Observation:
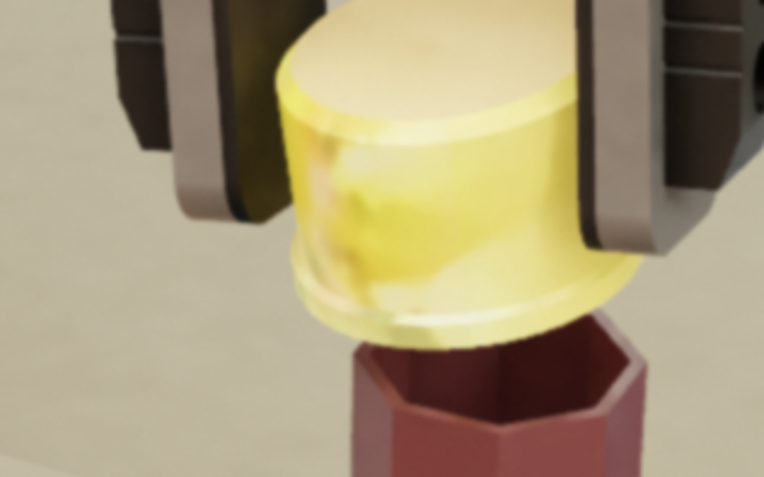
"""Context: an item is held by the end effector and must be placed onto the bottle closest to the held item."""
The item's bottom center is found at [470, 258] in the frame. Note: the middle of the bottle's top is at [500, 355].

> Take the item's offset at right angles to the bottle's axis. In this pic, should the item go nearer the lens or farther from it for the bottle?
Nearer
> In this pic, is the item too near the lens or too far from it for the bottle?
Too far
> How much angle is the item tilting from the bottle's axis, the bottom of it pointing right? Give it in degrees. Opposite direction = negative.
9
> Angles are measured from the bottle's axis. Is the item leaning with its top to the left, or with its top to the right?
Top to the left
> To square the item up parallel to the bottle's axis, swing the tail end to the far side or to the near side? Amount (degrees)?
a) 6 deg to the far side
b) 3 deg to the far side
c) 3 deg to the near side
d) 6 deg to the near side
b
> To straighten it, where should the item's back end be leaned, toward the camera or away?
It should be leaned away from the camera.
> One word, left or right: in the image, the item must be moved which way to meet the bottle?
right
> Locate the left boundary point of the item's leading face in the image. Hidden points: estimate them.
[294, 273]
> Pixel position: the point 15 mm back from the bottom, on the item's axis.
[451, 118]
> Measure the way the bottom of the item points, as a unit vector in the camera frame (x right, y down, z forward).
[0.10, 0.83, 0.55]
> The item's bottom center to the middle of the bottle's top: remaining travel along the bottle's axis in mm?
9.9 mm
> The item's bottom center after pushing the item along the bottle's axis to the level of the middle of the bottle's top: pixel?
[467, 349]
